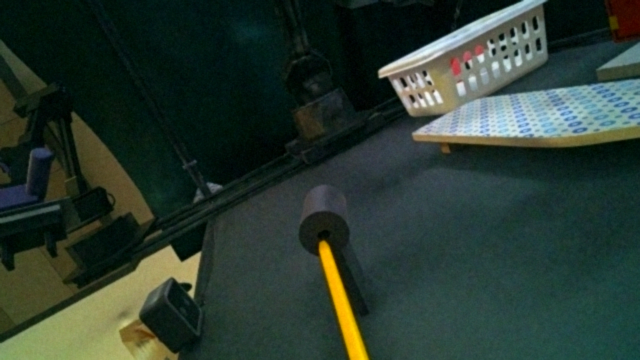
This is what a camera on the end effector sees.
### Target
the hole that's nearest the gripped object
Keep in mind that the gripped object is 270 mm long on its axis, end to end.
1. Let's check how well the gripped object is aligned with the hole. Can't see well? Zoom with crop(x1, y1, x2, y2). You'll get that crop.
crop(270, 210, 370, 310)
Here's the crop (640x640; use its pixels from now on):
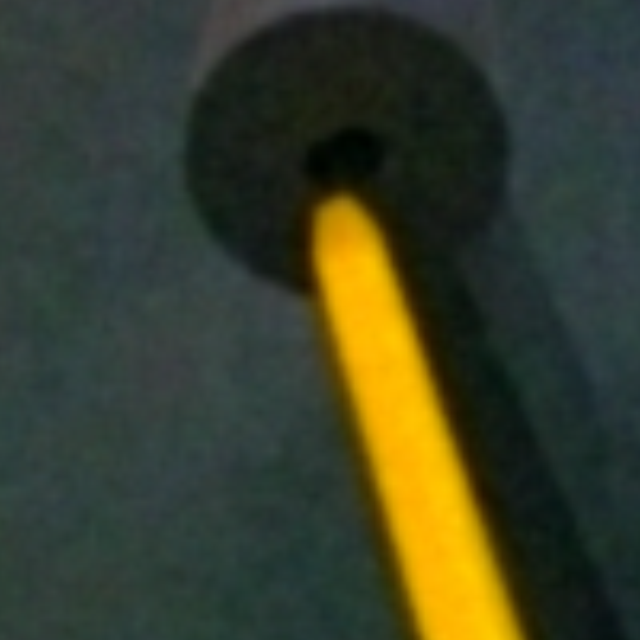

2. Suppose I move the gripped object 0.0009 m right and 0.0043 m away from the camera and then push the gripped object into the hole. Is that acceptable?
No. That move goes the wrong way. Swing the gripped object's tail end 10° left, pivoting on its leading end. Move the gripped object 0.0009 m right and 0.0043 m toward the camera. Then push it straight in.

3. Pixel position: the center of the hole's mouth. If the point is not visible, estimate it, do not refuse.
(345, 157)

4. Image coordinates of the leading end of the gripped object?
(333, 202)

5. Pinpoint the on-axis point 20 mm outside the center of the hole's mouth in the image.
(340, 256)

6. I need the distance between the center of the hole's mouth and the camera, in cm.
22.0 cm

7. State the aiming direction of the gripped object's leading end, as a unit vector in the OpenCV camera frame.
[-0.14, -0.30, 0.94]

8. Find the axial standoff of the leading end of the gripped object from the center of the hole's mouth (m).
0.0011

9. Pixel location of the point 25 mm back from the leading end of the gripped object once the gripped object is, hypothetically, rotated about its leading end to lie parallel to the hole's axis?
(326, 335)

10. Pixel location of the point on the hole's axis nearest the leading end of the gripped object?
(345, 162)

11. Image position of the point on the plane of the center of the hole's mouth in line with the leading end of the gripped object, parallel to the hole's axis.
(333, 197)
